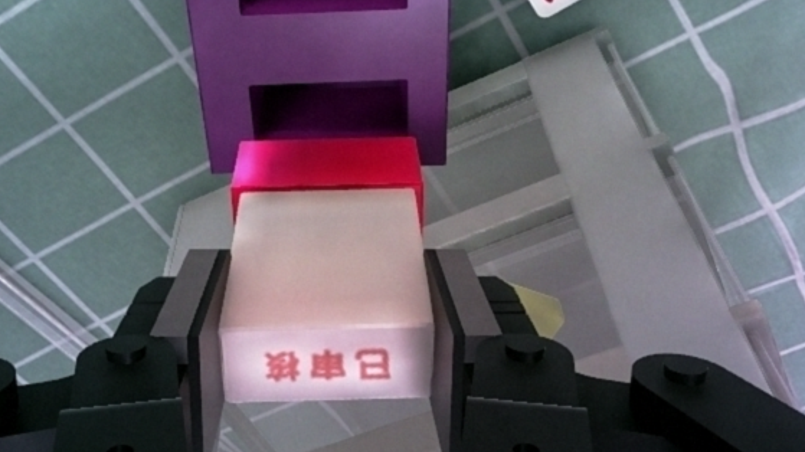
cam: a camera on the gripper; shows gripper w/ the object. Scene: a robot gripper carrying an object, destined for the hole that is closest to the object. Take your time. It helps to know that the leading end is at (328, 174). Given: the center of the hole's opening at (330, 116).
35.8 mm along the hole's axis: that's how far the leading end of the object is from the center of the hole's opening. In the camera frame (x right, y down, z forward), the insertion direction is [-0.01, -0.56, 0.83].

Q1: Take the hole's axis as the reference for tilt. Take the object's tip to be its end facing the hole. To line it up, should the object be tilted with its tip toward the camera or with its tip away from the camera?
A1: Tilt it 7° with its tip toward the camera.
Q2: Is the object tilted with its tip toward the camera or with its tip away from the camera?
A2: It's tilted 7° with its tip away from the camera.
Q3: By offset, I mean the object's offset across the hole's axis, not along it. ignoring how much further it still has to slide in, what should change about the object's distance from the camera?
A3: make it farther
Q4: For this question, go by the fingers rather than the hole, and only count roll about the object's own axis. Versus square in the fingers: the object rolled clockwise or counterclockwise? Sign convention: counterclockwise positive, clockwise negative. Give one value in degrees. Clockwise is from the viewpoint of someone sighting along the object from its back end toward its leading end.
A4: 2
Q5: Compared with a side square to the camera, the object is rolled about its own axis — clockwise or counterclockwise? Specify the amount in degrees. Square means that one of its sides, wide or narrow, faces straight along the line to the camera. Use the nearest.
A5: Counterclockwise, 2 degrees
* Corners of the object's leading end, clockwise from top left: (239, 140), (415, 135), (414, 207), (245, 211)
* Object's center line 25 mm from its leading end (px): (328, 234)
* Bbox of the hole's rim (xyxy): [248, 79, 408, 151]
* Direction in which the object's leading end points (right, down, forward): [-0.01, -0.45, 0.89]
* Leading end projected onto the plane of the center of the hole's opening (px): (329, 91)
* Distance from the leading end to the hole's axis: 7.2 mm
